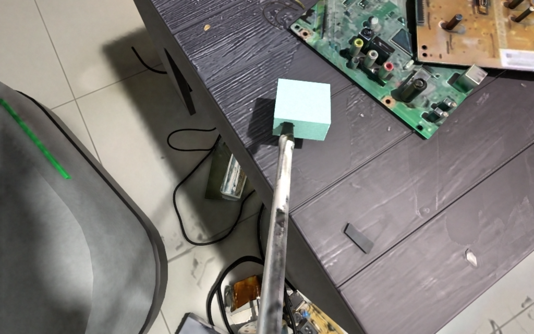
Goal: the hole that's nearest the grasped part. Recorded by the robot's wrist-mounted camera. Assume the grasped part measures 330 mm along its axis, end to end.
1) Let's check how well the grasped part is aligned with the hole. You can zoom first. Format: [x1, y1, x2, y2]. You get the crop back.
[240, 60, 340, 160]
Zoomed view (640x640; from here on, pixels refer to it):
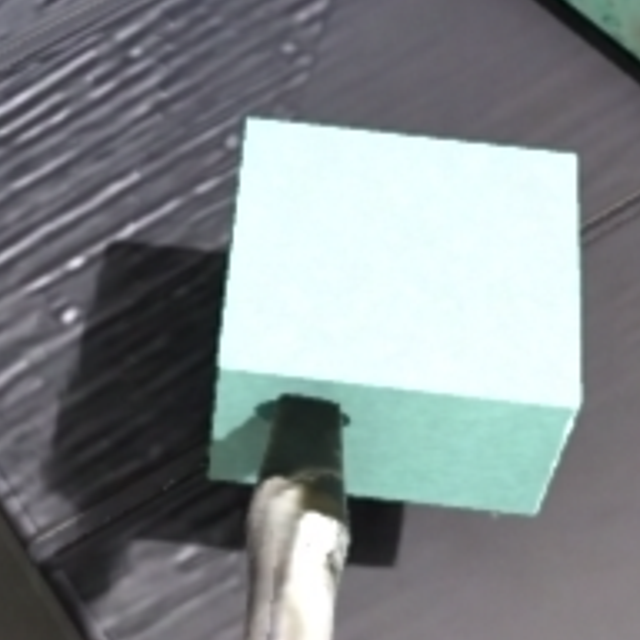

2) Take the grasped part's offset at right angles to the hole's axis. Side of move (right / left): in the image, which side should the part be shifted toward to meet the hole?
Left

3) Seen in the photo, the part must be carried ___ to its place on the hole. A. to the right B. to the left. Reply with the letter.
B

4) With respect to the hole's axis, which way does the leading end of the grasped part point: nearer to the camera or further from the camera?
Further

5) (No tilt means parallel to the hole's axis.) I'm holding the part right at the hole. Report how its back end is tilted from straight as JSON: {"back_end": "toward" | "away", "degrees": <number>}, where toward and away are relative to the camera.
{"back_end": "toward", "degrees": 22.0}

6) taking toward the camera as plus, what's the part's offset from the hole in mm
+3.6 mm

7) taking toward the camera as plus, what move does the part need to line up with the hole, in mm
-3.6 mm
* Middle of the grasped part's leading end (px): [309, 399]
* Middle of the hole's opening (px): [302, 415]
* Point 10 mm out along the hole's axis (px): [295, 495]
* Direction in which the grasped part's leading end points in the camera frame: [0.11, -0.61, 0.79]
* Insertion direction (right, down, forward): [0.10, -0.86, 0.50]

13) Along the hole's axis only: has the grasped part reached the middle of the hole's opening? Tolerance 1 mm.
Yes
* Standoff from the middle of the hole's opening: 0.9 mm
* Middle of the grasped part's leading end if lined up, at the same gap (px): [301, 422]
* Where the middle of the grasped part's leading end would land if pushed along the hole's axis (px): [310, 392]
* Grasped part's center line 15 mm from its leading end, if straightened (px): [299, 522]
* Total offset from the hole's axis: 3.7 mm
